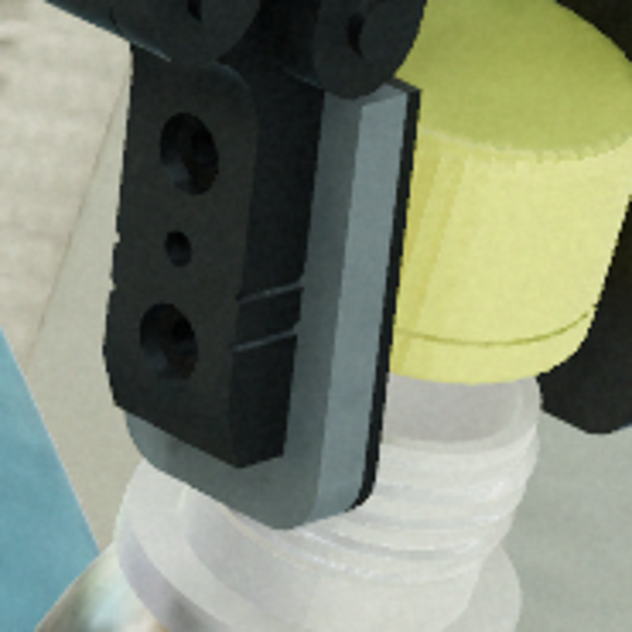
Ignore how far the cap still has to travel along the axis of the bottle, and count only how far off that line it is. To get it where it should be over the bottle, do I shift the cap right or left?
right

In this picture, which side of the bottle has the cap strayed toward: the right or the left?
It has strayed toward the left.

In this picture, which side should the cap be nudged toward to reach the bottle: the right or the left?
It should be nudged toward the right.

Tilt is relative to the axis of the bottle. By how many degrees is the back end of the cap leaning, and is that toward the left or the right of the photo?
2°, toward the left.

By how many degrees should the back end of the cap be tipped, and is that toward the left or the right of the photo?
2°, toward the right.

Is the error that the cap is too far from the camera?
Yes

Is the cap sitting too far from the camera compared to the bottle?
Yes
